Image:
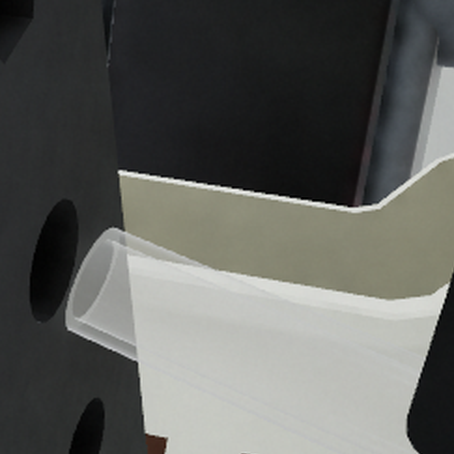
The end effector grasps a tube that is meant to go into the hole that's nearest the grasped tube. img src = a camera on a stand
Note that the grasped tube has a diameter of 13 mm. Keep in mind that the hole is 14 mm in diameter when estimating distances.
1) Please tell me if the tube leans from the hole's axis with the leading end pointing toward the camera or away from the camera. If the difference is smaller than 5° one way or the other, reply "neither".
neither
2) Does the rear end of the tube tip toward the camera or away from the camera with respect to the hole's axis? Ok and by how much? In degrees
Away, 1°
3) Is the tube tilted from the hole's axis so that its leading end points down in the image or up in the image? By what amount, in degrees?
Up, 11°
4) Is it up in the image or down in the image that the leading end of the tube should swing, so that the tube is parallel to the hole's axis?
Down
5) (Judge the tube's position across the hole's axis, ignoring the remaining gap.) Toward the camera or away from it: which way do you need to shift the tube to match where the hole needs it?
Toward
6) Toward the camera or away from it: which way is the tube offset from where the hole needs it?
Away
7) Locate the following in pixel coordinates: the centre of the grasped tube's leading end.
(93, 279)
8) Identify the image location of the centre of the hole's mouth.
(54, 261)
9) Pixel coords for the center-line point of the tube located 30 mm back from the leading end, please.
(340, 387)
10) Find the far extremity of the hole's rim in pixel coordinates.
(74, 265)
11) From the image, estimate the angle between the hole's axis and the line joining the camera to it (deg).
71°
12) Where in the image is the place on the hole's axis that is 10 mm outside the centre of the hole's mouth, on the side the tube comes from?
(141, 279)
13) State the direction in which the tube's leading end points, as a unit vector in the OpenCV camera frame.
[-0.84, -0.40, 0.37]
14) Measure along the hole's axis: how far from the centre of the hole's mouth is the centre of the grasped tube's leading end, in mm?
2 mm
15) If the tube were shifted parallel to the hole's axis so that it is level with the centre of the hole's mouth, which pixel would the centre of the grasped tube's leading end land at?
(78, 276)
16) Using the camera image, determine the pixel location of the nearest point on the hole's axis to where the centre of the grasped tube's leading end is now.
(69, 264)
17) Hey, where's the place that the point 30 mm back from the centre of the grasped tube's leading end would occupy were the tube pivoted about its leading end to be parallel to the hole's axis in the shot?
(358, 336)
